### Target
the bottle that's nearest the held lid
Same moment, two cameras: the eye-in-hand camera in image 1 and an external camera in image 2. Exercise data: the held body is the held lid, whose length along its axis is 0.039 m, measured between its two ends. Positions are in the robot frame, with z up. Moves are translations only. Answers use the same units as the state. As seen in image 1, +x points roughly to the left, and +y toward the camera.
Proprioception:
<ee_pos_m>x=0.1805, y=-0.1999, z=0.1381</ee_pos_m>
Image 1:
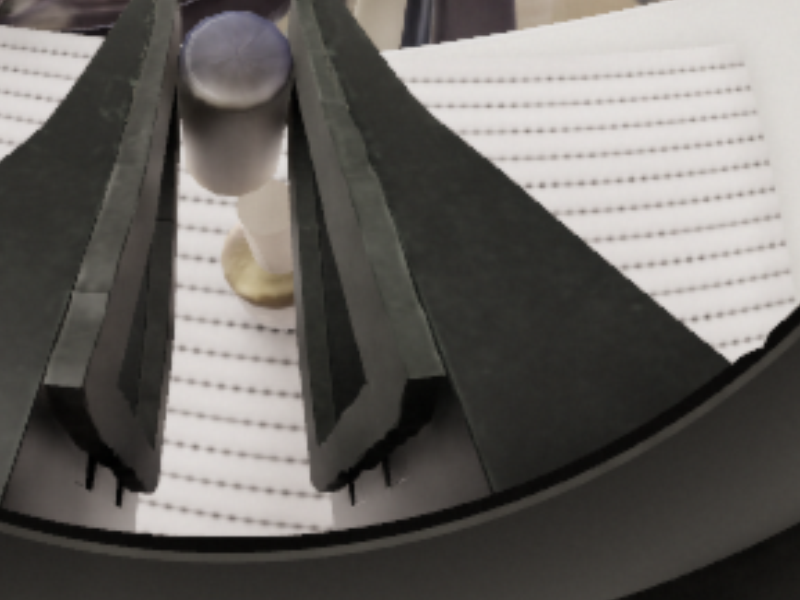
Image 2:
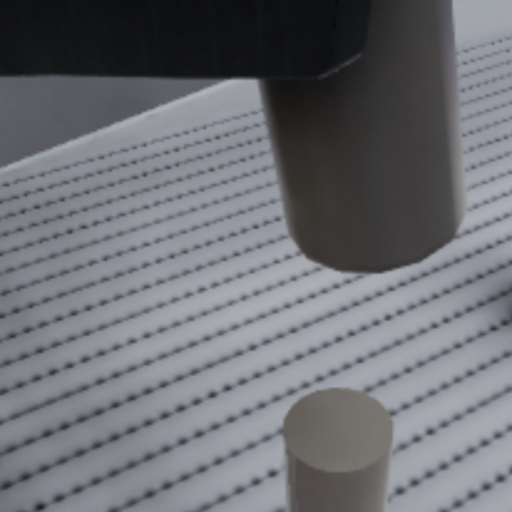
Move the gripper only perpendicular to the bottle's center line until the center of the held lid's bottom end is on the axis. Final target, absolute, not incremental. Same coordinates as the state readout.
x=0.1772, y=-0.1988, z=0.1381
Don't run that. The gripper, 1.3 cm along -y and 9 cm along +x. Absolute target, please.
x=0.2705, y=-0.2129, z=0.1381
